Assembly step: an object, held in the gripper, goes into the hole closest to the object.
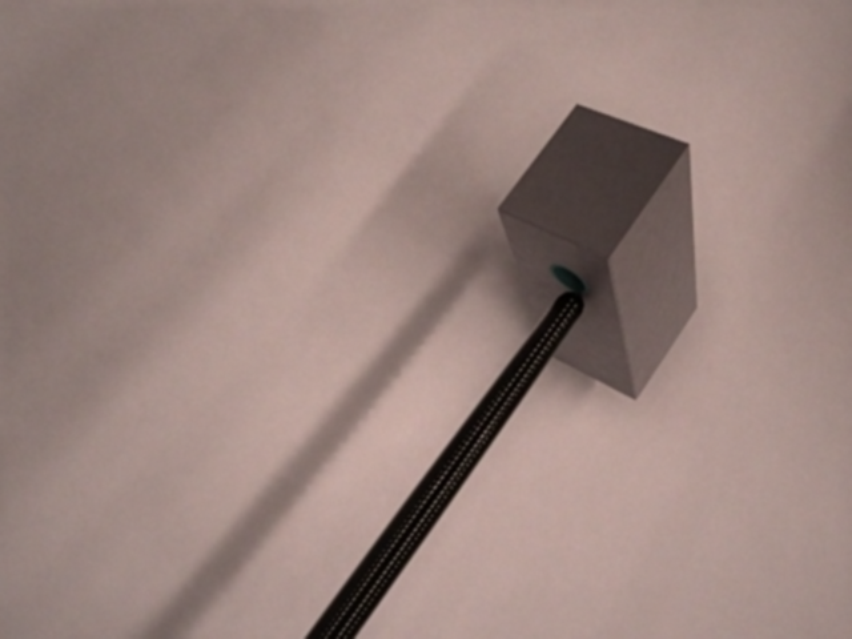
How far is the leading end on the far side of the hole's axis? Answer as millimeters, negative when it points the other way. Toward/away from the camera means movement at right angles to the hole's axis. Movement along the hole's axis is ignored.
4.2
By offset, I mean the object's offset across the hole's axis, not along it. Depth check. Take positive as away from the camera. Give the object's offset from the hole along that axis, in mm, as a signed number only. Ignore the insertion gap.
+4.2
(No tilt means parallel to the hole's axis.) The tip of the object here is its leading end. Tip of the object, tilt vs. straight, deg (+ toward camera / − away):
-4.4°
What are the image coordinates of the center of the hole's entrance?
[569, 279]
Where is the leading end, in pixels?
[577, 295]
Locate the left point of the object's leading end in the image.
[566, 287]
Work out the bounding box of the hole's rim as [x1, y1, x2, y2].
[553, 266, 585, 291]
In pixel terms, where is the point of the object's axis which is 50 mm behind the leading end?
[425, 506]
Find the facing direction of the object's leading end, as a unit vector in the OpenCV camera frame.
[0.58, -0.74, 0.33]
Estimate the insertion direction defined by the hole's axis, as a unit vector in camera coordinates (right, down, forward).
[0.58, -0.77, 0.26]
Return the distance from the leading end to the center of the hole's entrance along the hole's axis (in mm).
0.1 mm
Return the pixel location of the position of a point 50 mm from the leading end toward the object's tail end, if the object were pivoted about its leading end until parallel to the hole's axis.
[425, 510]
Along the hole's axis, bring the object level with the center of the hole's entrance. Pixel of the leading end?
[577, 294]
